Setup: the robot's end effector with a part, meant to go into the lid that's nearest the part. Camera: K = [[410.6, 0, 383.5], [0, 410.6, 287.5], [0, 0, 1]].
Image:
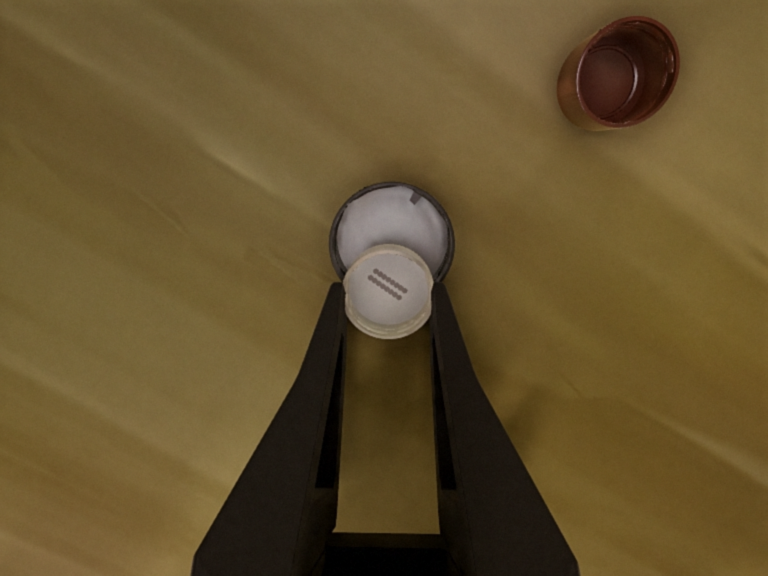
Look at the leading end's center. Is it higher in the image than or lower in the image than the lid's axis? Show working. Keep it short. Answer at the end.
Leading end at [388, 286], lid at [391, 246]
Gap along the axis ≈ 2.2 mm
Pushed straight in, it lands at [388, 284]
Its miss has a component of 37.4 px down in the image
Scale that way ≈ 2.8 px/mm
Offset = 37.4 / 2.8 = 13.4 mm
Final answer: lower
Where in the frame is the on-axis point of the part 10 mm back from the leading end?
[388, 295]
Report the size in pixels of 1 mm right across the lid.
2.9
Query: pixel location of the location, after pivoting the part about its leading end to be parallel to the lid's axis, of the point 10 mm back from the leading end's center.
[388, 295]
